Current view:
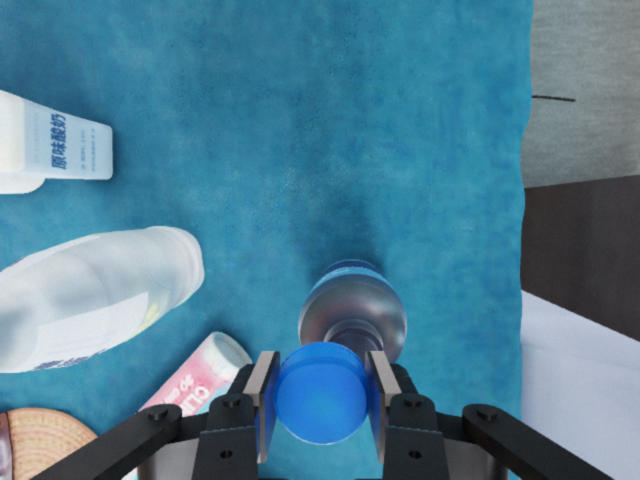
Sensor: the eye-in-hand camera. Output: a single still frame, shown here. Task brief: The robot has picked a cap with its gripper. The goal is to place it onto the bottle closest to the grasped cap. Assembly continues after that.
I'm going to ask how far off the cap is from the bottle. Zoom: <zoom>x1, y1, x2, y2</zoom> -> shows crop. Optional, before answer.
<zoom>200, 220, 410, 430</zoom>
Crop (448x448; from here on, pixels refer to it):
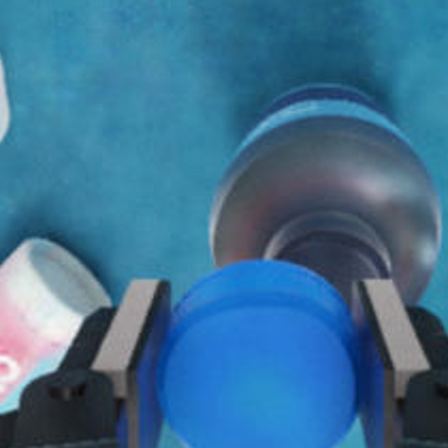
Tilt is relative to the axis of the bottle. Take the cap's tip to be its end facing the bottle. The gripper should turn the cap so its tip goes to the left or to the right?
So the tip goes to the right.
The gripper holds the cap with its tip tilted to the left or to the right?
The tip is tilted to the left.
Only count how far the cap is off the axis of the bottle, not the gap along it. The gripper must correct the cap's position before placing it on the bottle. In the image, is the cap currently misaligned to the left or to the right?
To the left
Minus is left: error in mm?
-13 mm
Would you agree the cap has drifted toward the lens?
Yes
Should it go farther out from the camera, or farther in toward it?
Farther out from the camera, 1 mm.
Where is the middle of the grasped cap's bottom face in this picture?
(261, 346)
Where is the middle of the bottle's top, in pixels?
(328, 296)
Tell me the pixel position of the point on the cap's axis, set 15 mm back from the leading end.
(261, 389)
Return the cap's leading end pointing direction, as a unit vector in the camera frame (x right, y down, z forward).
[0.00, -0.09, 1.00]
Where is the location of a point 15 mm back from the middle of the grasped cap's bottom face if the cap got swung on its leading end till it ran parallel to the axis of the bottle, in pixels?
(256, 388)
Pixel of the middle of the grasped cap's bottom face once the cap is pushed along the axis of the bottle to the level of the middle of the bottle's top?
(267, 288)
